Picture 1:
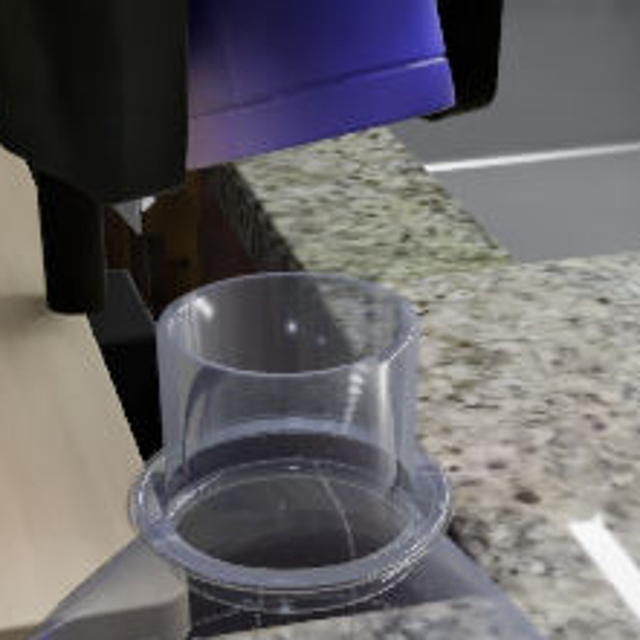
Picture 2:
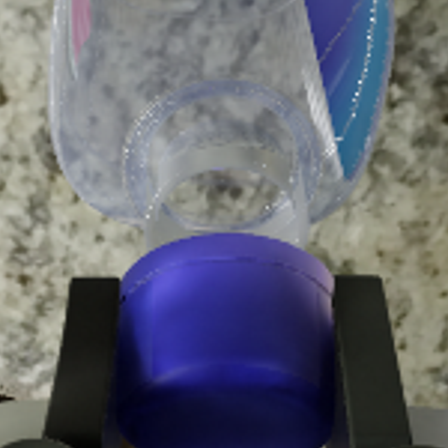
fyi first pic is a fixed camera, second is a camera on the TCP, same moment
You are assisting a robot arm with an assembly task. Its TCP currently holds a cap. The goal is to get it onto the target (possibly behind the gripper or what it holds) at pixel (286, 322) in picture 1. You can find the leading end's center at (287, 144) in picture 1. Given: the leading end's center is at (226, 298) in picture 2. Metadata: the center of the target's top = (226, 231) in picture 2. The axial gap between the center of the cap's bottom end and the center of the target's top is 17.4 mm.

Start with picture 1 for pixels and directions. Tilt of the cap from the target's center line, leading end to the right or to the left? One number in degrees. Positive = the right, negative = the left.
11.6
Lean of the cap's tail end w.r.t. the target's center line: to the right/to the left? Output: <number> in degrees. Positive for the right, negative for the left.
-11.6
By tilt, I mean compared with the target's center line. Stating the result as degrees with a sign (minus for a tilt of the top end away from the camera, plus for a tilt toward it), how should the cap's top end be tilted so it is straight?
+16.7°
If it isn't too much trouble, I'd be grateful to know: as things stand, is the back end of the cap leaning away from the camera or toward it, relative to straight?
Away
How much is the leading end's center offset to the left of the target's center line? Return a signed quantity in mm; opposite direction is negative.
-0.2
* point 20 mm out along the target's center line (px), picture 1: (284, 117)
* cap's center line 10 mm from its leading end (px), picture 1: (263, 31)
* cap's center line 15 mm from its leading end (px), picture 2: (227, 390)
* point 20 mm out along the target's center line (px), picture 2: (229, 308)
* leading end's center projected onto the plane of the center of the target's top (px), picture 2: (224, 232)
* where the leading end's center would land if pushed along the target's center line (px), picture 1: (288, 321)
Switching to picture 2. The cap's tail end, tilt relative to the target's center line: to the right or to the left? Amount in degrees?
1.8° left
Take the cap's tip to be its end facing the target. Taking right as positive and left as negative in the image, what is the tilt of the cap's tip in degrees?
1.8°
